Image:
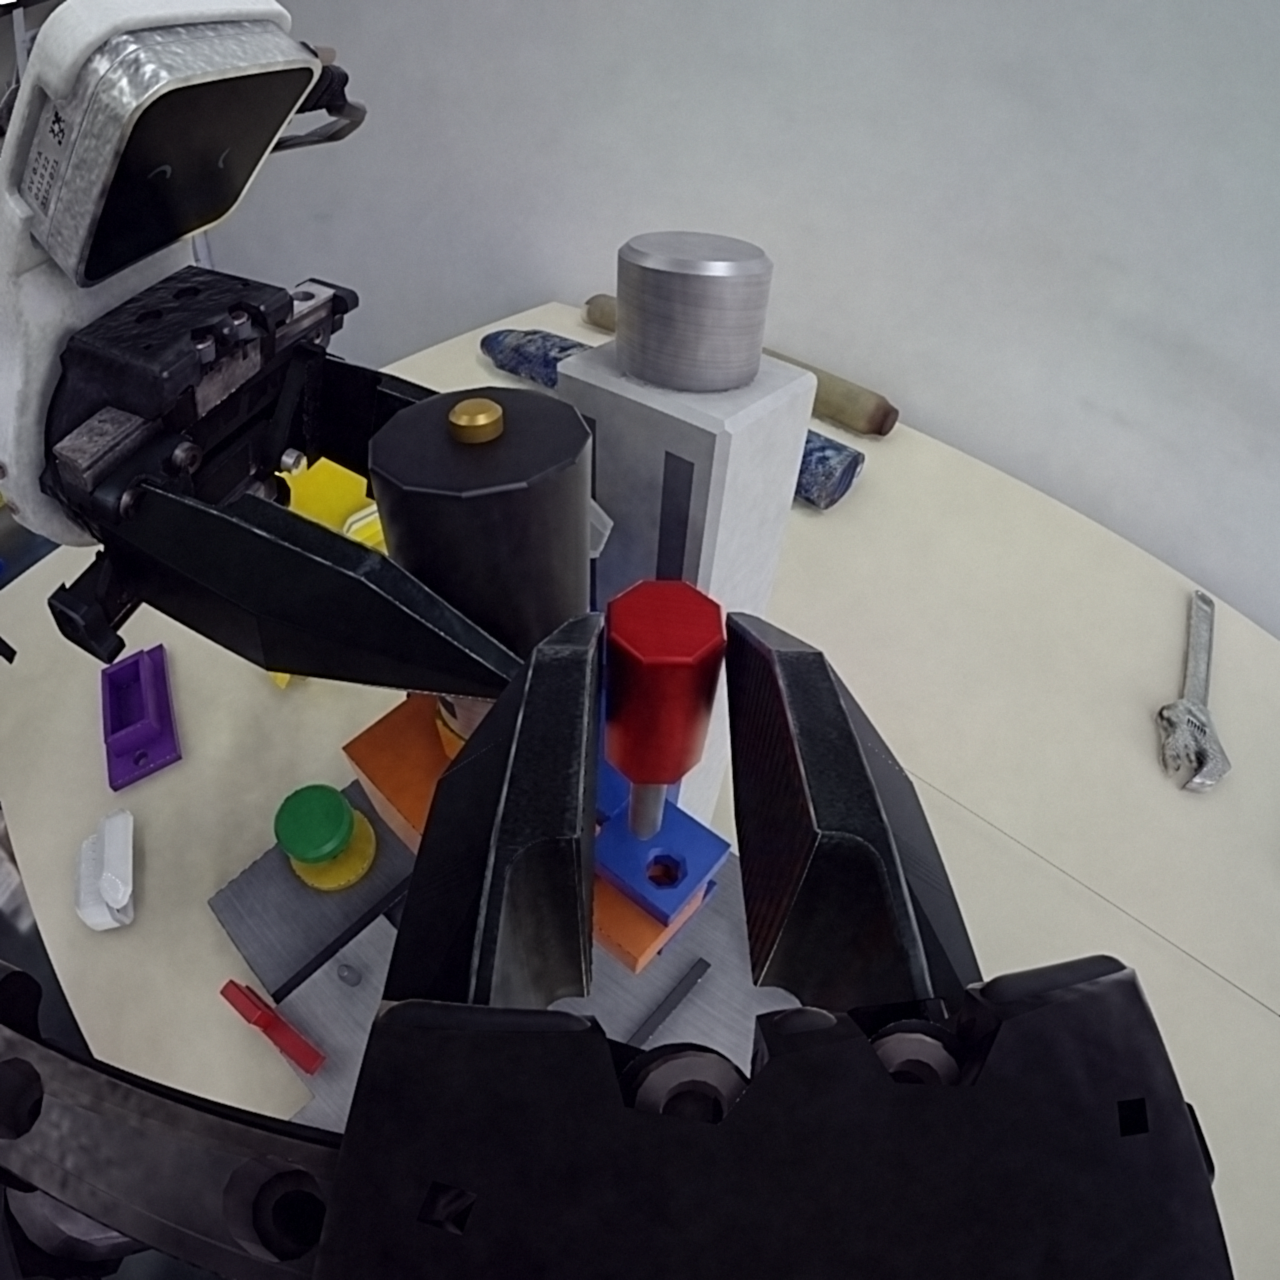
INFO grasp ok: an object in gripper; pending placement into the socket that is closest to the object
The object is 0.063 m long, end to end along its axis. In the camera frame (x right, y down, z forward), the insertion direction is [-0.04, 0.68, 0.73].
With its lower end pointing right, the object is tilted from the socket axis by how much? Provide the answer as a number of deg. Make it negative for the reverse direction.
0

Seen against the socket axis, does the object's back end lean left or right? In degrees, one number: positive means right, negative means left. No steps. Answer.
0

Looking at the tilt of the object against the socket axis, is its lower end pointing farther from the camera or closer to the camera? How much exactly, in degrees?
1° farther

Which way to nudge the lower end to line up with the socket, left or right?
Right

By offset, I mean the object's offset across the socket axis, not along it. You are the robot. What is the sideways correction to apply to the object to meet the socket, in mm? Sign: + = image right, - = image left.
+5.3 mm

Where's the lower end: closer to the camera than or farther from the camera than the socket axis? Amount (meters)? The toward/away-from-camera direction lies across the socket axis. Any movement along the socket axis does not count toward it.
0.0025 m farther

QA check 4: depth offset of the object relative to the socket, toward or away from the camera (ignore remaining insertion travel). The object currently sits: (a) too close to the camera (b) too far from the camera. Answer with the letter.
b

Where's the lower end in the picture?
(643, 834)

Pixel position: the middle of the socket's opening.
(664, 868)

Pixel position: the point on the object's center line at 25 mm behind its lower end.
(650, 772)

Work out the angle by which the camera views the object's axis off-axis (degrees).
25

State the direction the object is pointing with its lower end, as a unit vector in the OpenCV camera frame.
[-0.04, 0.67, 0.74]

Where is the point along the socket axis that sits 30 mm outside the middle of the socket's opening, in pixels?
(676, 801)

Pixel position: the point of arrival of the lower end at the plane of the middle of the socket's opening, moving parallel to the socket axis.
(641, 854)

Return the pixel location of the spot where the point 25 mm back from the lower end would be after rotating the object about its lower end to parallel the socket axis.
(649, 770)
